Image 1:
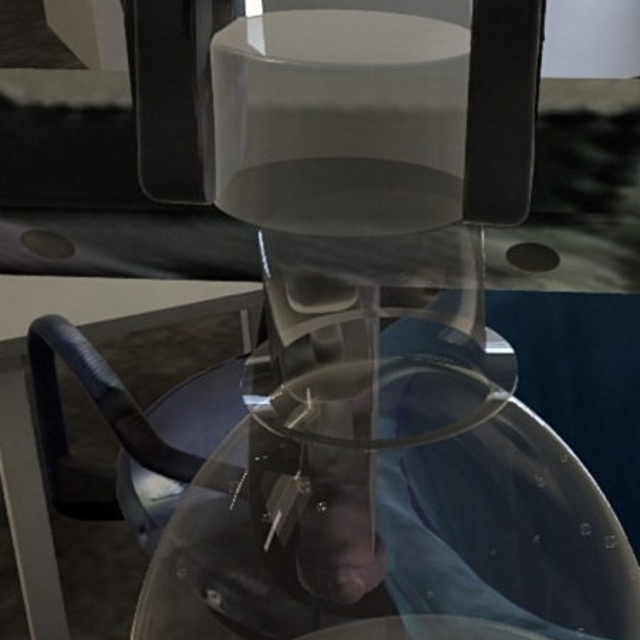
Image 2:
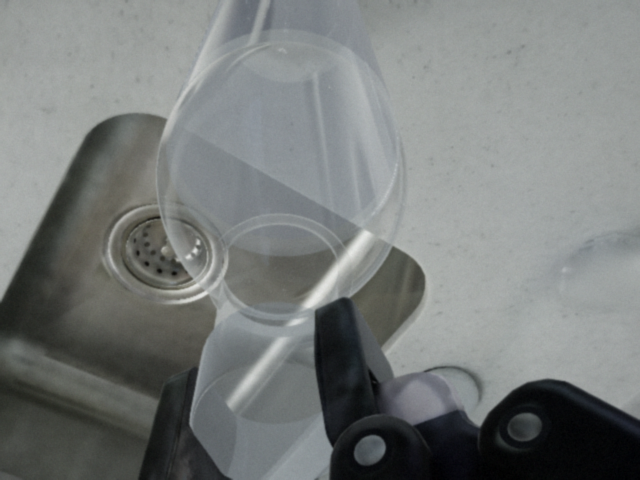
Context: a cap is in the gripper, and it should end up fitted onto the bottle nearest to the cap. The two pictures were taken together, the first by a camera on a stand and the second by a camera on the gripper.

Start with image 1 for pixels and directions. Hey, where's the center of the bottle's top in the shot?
(379, 364)
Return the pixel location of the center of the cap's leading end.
(347, 193)
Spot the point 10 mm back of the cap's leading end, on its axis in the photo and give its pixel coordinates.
(348, 105)
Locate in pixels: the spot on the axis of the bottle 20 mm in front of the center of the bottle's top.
(370, 209)
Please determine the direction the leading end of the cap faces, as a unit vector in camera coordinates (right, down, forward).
[-0.06, 0.93, 0.37]
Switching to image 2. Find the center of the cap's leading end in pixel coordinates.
(276, 366)
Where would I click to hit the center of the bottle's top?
(279, 282)
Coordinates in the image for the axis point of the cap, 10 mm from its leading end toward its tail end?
(275, 399)
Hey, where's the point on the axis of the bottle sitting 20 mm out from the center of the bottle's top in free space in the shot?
(277, 340)
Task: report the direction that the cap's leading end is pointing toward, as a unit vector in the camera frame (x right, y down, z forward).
[-0.04, -0.44, 0.90]
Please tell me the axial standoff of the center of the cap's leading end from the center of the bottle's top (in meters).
0.0232
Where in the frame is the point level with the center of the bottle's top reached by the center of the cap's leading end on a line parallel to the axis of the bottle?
(279, 295)
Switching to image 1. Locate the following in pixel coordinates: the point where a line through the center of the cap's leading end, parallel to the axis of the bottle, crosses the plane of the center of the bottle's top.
(359, 376)
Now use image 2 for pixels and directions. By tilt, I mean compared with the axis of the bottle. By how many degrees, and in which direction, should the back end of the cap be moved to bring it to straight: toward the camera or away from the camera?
6°, away from the camera
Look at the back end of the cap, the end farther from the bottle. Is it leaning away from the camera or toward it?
Toward it
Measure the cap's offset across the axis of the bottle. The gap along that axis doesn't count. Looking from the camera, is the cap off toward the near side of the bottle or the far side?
Far side
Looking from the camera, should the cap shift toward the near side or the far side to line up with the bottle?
Near side
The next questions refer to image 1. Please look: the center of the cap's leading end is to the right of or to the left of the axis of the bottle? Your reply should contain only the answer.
left
